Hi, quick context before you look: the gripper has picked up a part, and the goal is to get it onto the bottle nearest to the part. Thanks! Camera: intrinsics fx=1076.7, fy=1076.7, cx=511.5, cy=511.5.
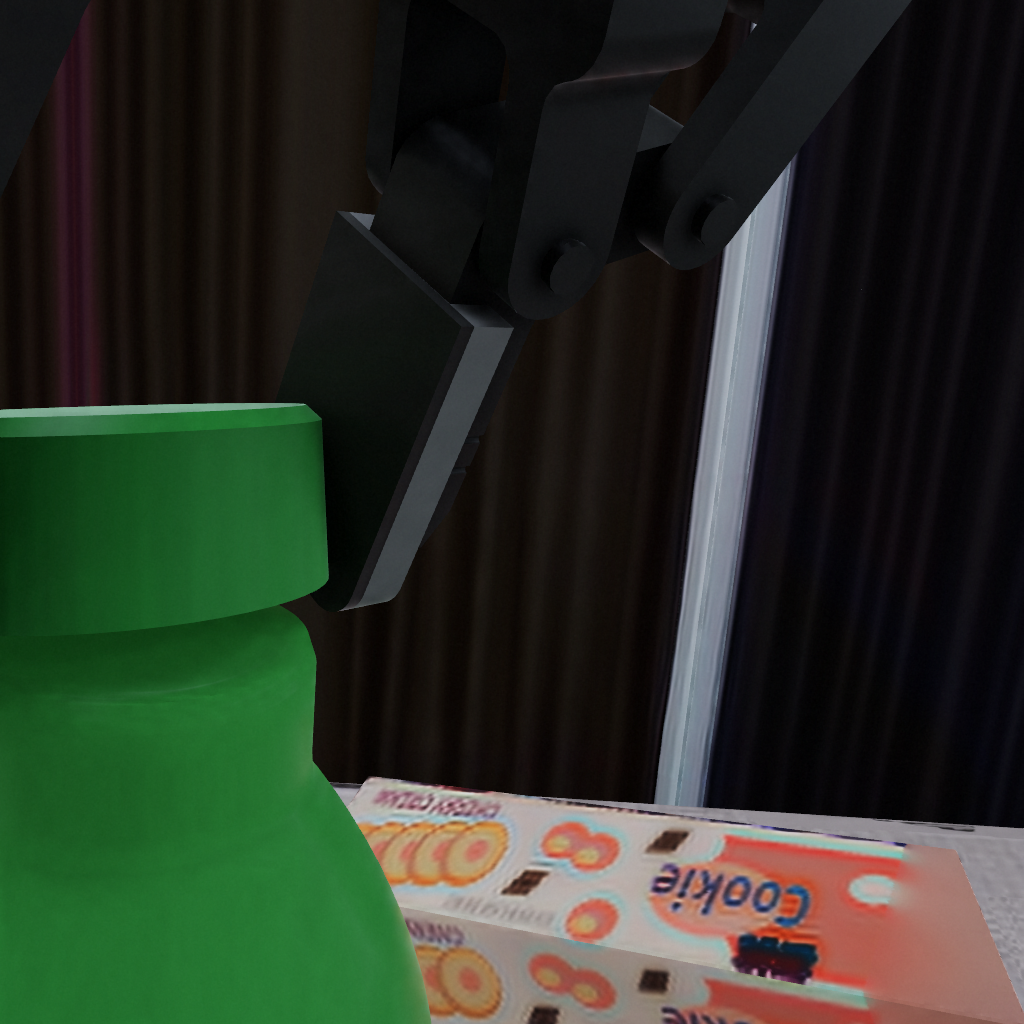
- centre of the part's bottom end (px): [123, 587]
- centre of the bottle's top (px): [141, 635]
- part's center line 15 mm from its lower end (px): [113, 435]
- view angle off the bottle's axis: 68°
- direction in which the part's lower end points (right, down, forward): [0.02, 0.99, 0.13]
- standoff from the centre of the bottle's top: 4 mm
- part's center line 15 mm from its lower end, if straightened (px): [124, 438]
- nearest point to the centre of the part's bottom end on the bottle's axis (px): [141, 596]
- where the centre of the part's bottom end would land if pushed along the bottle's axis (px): [123, 625]

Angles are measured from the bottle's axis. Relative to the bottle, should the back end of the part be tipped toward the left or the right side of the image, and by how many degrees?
Toward the right side, 4 degrees

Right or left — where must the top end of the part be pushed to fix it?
It must be pushed to the right.

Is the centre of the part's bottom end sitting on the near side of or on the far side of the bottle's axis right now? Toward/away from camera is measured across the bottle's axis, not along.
far side

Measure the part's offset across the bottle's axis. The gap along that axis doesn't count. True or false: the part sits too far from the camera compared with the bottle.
True

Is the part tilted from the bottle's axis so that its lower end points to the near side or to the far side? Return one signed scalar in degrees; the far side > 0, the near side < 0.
-9
